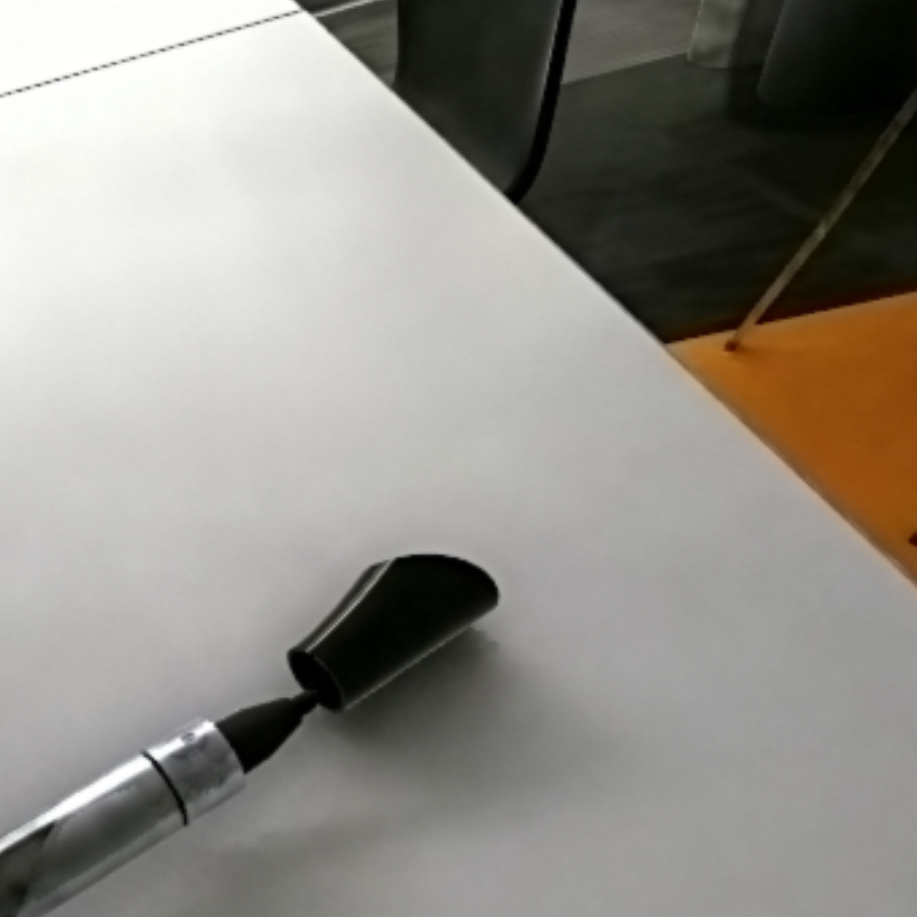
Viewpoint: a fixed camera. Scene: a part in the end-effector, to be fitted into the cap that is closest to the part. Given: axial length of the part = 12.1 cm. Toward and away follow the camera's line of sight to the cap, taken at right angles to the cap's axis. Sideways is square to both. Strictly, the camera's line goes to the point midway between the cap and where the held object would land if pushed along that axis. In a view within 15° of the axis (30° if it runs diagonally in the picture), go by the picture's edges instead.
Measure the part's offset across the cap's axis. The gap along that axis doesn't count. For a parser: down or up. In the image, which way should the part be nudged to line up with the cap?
up
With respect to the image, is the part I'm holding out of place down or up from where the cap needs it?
down
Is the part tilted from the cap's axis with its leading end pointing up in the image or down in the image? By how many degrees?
down, 5°
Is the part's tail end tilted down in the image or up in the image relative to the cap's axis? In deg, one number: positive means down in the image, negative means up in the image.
-5
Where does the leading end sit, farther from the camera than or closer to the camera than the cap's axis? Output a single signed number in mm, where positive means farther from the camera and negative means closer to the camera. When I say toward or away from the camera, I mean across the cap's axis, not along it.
-3.3
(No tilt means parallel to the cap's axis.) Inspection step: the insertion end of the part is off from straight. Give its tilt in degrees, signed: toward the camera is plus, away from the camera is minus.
-5°
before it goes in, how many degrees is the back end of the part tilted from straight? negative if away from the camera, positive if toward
+5°
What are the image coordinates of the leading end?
(319, 693)
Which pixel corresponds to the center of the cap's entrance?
(315, 680)
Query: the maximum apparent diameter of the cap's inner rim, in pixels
71 px
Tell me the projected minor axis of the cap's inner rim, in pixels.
28 px
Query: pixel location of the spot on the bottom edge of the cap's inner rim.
(338, 708)
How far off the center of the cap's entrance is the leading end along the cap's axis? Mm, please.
2.7 mm
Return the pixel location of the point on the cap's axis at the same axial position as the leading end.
(305, 688)
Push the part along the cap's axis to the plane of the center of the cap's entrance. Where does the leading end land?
(329, 686)
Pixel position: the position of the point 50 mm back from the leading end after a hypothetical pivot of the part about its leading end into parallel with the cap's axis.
(107, 852)
